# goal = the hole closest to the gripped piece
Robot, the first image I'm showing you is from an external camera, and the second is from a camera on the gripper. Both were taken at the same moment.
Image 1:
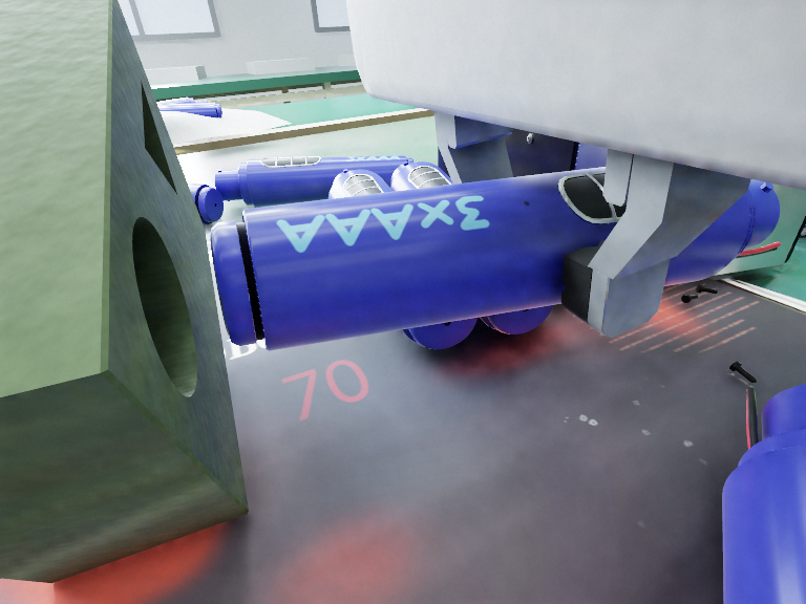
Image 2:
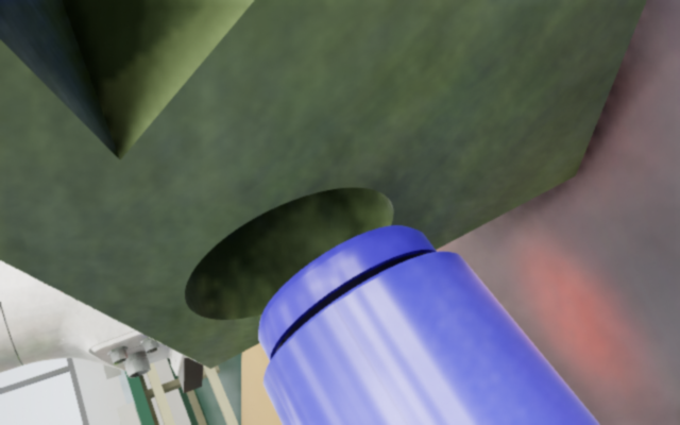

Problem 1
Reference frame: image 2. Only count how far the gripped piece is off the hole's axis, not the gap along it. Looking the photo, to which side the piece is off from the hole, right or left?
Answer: Right

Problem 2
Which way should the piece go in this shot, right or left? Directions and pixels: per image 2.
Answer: It should go left.

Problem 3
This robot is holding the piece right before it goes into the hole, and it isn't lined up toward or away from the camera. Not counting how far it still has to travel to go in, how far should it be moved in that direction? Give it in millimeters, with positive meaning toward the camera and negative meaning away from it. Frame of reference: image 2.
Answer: -6.8 mm

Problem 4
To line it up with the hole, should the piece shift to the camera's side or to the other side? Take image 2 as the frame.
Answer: the other side

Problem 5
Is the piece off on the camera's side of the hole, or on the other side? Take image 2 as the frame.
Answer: the camera's side

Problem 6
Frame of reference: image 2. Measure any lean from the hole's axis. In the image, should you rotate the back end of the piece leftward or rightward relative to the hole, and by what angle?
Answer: Leftward, 5°

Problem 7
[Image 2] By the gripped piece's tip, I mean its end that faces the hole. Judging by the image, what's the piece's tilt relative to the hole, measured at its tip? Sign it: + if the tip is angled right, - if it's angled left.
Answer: -5°

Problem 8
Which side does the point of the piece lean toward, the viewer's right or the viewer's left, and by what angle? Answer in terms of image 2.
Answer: The viewer's left, 5°
